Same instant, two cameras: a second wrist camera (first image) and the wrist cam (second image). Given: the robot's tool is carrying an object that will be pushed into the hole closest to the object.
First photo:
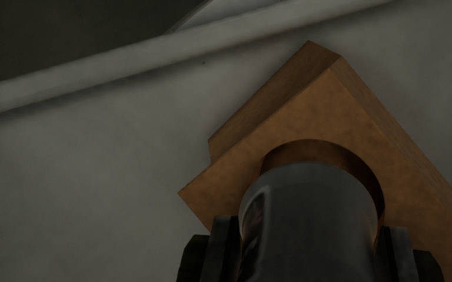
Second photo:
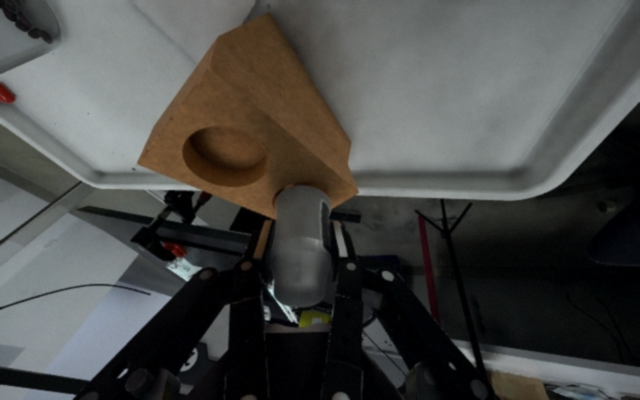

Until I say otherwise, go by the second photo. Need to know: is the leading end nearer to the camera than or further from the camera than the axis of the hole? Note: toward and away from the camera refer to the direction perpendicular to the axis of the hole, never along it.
Nearer
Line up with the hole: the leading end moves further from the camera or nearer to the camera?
Further
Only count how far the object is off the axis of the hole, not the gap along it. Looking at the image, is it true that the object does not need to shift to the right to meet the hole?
Yes
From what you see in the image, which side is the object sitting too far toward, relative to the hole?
The right
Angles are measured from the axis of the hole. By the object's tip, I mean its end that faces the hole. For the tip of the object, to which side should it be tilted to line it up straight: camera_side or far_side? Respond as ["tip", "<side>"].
["tip", "camera_side"]
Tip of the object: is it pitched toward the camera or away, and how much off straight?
Away, 10°
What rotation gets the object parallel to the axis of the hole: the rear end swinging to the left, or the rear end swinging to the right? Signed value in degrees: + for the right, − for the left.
9
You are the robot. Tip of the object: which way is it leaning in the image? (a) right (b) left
a
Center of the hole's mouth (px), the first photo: (312, 206)
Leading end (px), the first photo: (306, 220)
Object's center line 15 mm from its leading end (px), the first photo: (306, 247)
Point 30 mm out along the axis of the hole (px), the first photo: (294, 245)
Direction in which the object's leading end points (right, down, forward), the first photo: [0.14, -0.41, 0.90]
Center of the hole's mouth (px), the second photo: (301, 201)
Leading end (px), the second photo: (303, 206)
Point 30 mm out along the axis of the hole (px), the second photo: (307, 233)
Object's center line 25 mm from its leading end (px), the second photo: (302, 232)
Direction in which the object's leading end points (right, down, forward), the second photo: [-0.03, -0.69, 0.72]
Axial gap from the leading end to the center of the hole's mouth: 7.1 mm
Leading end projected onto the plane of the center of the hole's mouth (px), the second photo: (302, 199)
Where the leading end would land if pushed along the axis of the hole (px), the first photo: (310, 211)
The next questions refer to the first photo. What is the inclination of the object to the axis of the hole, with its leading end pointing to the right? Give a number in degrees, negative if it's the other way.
-13
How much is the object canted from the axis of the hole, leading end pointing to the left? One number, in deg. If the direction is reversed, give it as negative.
13
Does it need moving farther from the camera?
No.
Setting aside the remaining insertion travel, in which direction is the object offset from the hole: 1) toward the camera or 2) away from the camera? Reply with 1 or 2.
2
